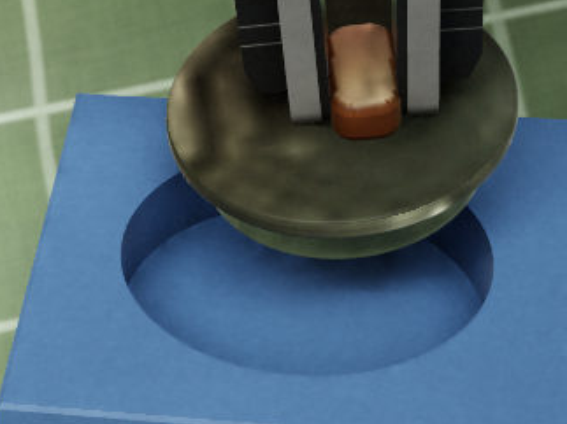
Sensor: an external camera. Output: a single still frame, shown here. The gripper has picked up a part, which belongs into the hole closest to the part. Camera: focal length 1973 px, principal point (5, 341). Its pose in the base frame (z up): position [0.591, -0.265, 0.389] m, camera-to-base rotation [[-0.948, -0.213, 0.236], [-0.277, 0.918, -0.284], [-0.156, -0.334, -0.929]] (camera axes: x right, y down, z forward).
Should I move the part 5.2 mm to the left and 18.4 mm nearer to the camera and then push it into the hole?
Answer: No. Tilt the part's back end 5 degrees to the right and 10 degrees further from the camera, pivoting on its leading end. Then make that move, and push it straight in.

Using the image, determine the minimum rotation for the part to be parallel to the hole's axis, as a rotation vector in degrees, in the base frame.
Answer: [10, -3, -2]

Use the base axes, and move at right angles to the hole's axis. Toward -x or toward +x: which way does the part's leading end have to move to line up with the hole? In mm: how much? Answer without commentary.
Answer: 2.2 mm +x

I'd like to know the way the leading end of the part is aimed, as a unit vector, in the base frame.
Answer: [-0.12, 0.32, -0.94]

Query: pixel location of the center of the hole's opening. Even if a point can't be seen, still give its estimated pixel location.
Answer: (305, 252)

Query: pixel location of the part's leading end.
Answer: (342, 156)

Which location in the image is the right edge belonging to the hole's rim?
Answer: (493, 263)

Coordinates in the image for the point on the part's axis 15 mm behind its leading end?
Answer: (338, 94)

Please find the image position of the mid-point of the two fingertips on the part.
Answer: (361, 51)

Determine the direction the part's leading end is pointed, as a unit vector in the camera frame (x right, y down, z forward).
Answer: [0.17, 0.64, 0.75]

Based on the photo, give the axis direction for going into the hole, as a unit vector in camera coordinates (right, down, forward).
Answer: [0.05, 0.75, 0.66]

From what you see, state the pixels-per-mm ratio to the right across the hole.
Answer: 5.9

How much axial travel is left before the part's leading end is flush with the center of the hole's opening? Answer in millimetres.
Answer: 7.3 mm

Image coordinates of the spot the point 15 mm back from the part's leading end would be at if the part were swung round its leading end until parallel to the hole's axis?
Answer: (347, 85)
